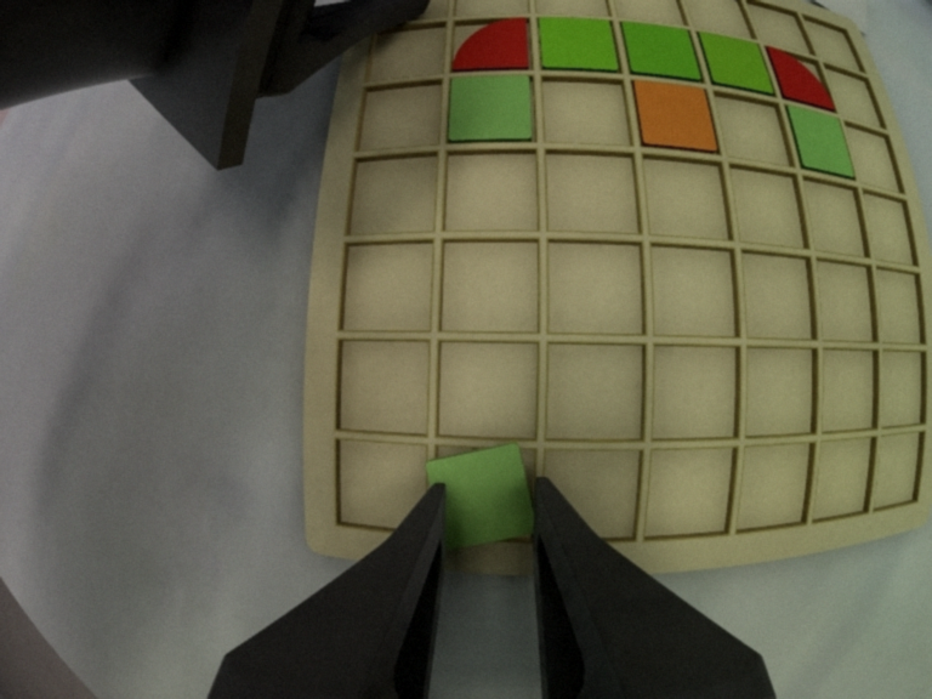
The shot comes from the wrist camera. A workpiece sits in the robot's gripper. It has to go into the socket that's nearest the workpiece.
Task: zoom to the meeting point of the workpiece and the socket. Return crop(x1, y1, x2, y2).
crop(400, 400, 610, 610)
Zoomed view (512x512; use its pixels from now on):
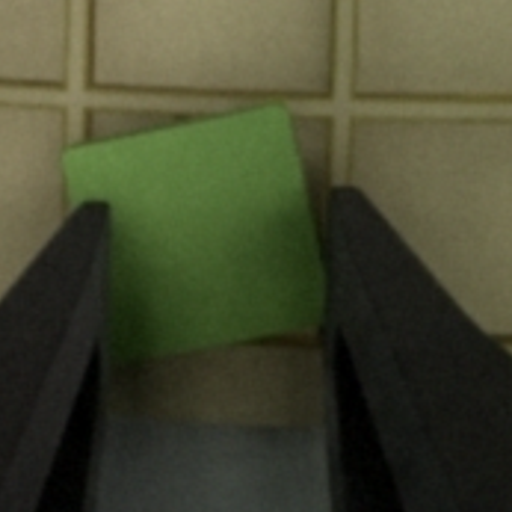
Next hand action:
Roll the workpiece 14.6° clockwise, as seen from its rear end. Then push it straight in.
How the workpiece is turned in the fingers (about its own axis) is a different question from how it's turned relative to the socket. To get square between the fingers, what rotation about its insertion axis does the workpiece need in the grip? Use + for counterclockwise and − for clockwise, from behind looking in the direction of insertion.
-13.7°
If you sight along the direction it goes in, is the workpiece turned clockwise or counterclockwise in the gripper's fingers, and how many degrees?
Counterclockwise, 13.7 degrees
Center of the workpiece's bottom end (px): [199, 230]
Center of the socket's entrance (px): [203, 230]
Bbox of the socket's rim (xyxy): [82, 111, 329, 343]
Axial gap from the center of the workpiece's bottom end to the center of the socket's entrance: 0.9 mm
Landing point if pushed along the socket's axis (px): [200, 228]
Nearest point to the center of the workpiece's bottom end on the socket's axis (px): [202, 233]
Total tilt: 1.1°
